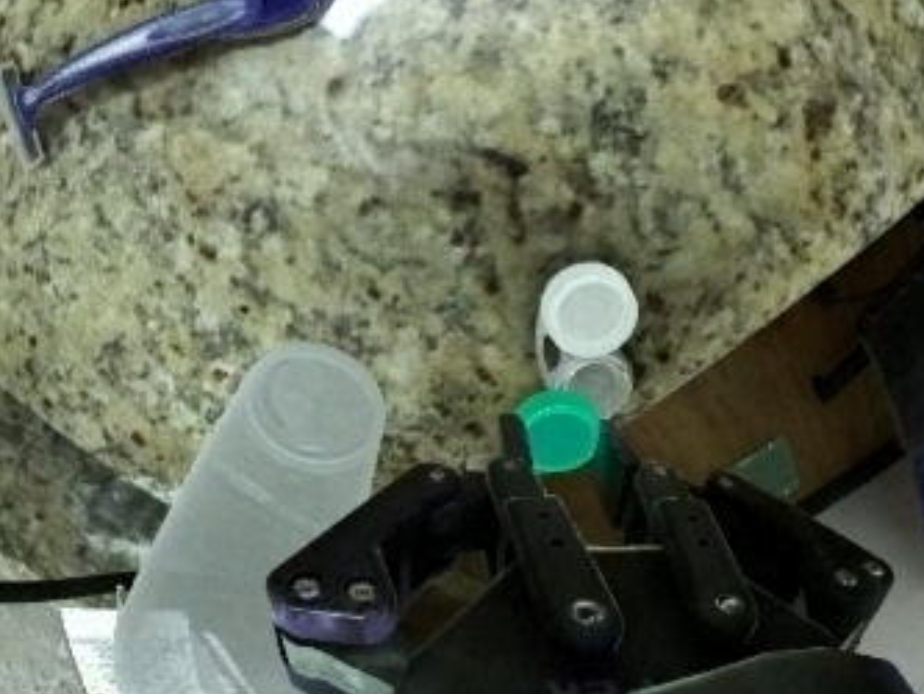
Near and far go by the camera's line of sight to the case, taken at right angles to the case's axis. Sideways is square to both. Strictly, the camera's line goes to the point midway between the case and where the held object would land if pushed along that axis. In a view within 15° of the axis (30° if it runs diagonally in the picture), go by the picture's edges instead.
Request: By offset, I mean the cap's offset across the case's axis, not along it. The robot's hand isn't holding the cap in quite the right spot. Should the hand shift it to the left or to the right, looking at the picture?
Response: It should shift it to the right.
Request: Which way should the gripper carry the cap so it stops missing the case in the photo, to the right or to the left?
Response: It should carry it to the right.
